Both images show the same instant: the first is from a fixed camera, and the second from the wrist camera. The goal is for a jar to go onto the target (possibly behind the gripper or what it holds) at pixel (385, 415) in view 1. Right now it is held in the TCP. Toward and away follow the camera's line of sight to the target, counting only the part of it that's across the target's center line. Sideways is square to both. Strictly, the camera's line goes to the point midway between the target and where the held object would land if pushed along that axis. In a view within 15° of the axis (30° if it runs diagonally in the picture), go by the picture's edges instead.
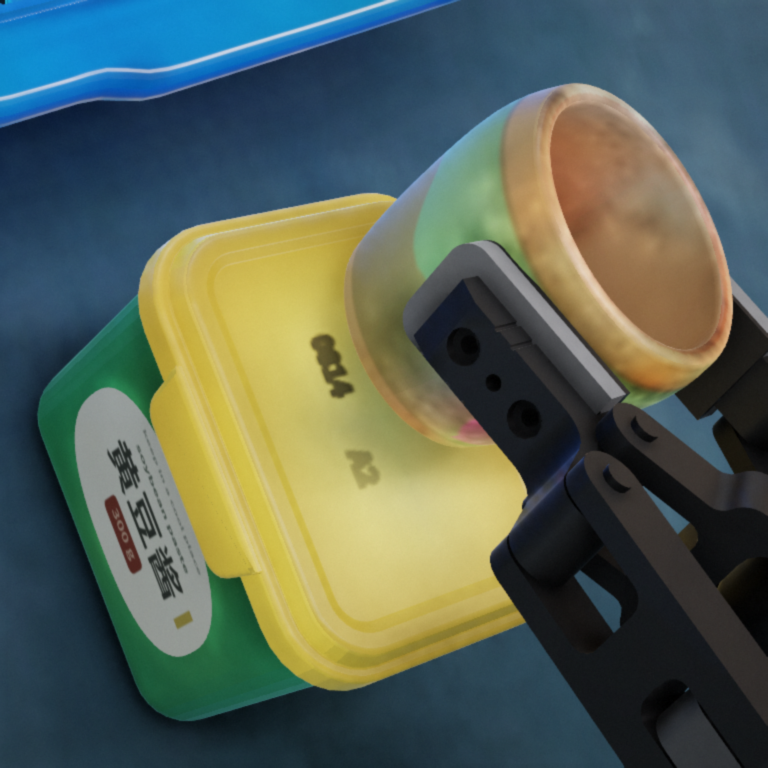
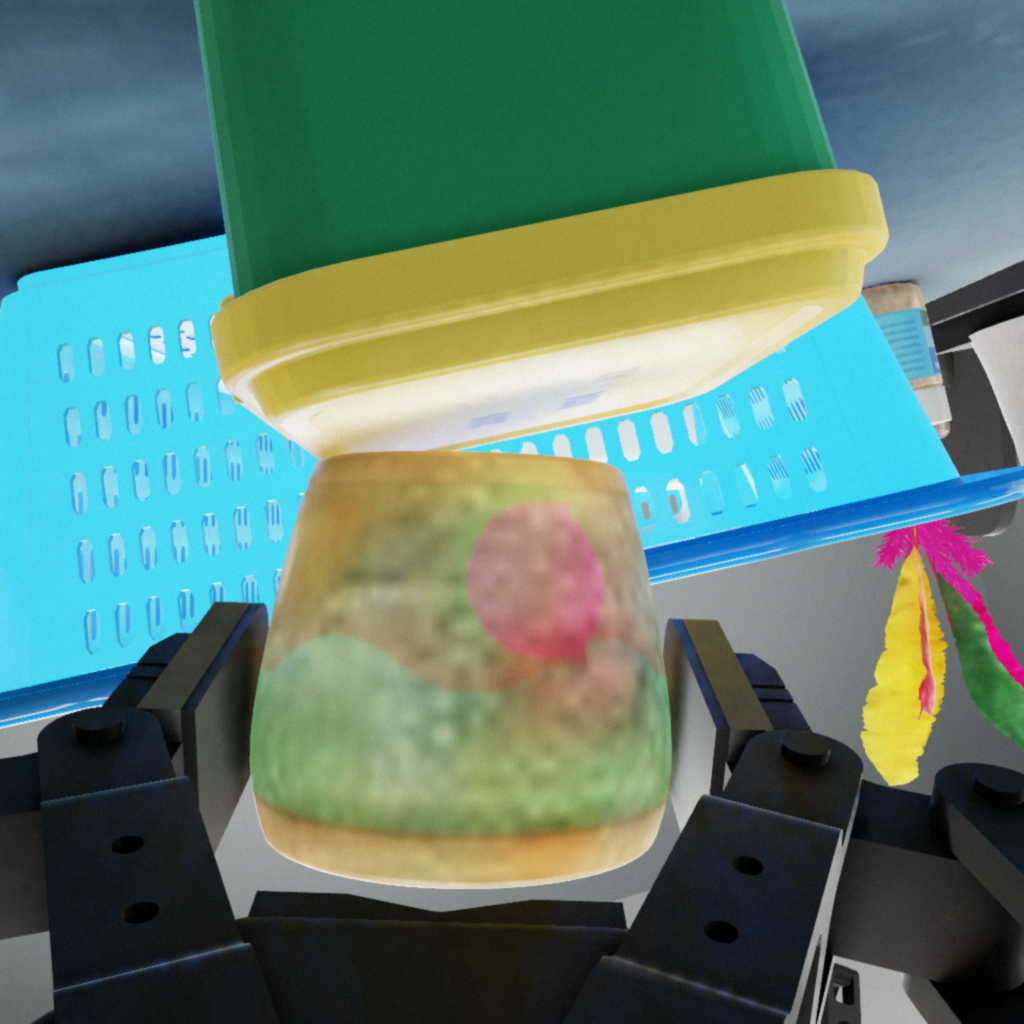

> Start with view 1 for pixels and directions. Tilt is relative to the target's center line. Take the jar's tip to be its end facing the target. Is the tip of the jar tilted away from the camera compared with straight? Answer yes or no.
no
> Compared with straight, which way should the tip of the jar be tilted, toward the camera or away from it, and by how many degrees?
Away from the camera, 14°
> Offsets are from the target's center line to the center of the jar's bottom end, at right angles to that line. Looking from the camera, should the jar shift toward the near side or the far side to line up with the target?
Near side
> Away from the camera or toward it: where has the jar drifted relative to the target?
Away from it
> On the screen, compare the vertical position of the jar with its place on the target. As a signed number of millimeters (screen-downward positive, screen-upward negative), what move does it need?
+8.5 mm
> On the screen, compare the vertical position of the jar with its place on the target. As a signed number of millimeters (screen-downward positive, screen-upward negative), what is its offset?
-8.5 mm
